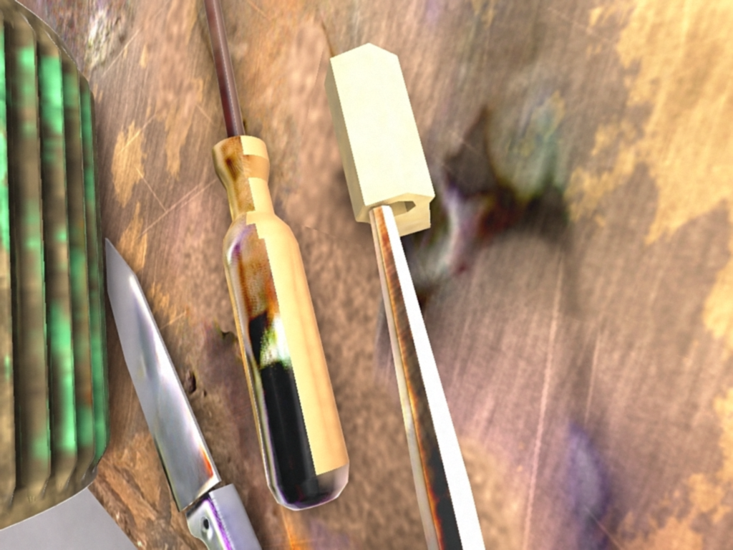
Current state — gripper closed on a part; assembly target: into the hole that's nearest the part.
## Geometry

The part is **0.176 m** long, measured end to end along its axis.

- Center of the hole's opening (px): [394, 209]
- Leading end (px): [380, 209]
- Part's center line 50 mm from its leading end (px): [423, 404]
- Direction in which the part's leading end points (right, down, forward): [-0.21, -0.96, 0.19]
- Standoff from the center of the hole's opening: 1.0 mm
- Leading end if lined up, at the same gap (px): [395, 213]
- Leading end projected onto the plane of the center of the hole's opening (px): [379, 206]

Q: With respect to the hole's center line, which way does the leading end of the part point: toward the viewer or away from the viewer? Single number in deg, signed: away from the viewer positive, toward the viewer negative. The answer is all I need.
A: -1.3

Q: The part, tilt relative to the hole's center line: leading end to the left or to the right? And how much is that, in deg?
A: Right, 1.0°

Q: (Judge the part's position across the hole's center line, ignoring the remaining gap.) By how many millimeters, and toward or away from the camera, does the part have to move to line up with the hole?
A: 5.7 mm away from the camera.

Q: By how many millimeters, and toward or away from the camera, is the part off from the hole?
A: 5.7 mm toward the camera.
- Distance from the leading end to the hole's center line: 6.9 mm
